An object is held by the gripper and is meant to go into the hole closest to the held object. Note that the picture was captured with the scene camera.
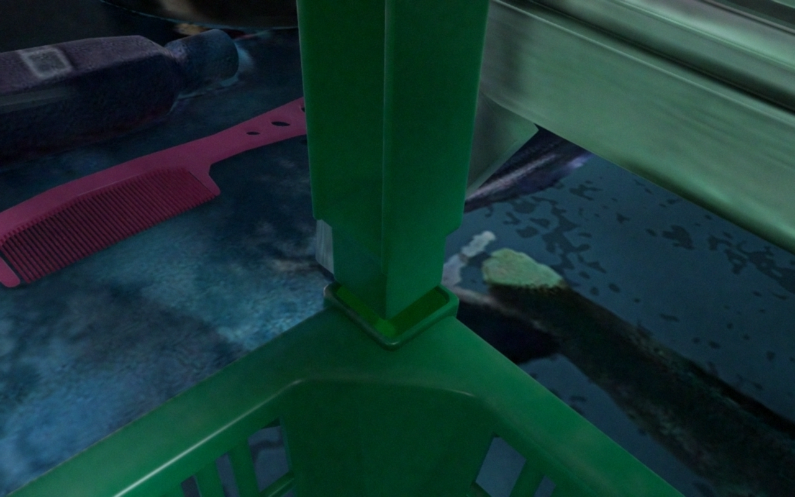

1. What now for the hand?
Tilt the object's upper end 4° to the right and 5° further from the camera, pivoting on its lower end. Move the object 1.3 mm to the right and 1.9 mm nearer to the camera. Then guide it straight in.
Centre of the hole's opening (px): (392, 293)
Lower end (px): (387, 281)
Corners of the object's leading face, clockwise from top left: (331, 279), (389, 241), (444, 283), (385, 326)
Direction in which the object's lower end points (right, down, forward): [-0.03, 0.71, 0.70]
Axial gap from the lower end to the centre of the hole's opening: 1.5 mm
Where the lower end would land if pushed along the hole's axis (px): (387, 286)
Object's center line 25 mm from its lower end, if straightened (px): (400, 184)
